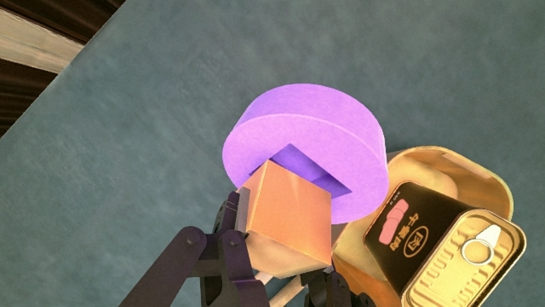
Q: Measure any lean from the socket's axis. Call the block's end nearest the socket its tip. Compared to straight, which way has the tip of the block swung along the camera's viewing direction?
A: Away from the camera
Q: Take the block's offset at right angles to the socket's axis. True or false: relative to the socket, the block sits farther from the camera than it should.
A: True
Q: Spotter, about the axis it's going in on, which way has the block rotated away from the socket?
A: Counterclockwise
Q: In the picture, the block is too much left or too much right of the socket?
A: Too much left
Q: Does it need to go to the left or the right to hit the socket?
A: right
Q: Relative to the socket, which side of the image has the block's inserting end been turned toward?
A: Left
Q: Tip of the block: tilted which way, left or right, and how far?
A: 8.0° to the left
